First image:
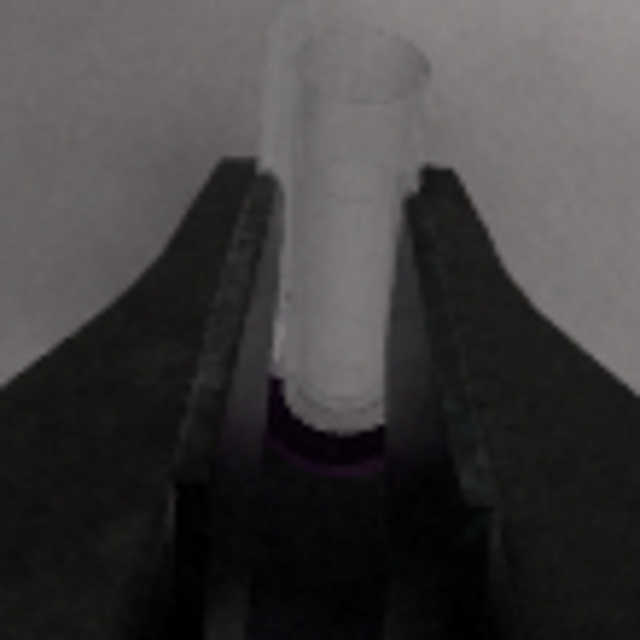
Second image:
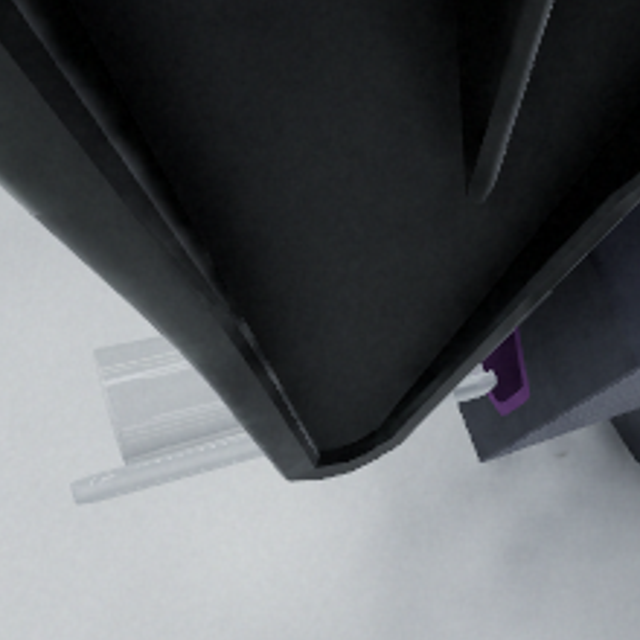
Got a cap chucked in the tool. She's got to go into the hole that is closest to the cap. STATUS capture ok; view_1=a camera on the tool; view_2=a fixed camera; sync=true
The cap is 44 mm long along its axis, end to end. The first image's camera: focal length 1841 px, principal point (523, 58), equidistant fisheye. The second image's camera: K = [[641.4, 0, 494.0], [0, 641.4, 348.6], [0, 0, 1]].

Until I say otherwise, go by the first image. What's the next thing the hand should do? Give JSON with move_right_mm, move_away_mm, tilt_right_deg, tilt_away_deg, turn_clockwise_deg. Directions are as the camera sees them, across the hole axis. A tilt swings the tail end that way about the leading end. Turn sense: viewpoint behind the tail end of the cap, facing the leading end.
{"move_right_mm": -0.5, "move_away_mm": -0.6, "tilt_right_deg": -1, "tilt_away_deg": -3, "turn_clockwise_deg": 0}

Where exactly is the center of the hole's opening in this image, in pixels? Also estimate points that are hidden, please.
(320, 404)

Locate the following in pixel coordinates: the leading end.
(325, 386)

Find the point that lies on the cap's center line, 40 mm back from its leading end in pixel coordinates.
(345, 54)

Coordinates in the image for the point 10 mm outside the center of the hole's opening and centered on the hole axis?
(322, 335)

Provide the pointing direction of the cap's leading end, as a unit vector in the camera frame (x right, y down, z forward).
[-0.11, 0.82, 0.55]

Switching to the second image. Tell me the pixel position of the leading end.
(468, 334)

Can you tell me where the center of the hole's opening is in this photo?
(484, 330)

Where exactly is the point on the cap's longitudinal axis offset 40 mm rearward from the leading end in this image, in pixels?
(108, 425)

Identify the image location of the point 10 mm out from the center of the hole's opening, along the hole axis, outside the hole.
(414, 346)

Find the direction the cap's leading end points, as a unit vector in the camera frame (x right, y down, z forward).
[0.85, -0.23, 0.48]

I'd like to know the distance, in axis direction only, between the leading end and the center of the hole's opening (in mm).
2.0 mm

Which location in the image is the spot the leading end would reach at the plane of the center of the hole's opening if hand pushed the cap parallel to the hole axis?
(481, 331)

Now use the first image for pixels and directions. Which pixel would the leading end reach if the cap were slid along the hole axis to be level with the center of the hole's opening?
(325, 400)
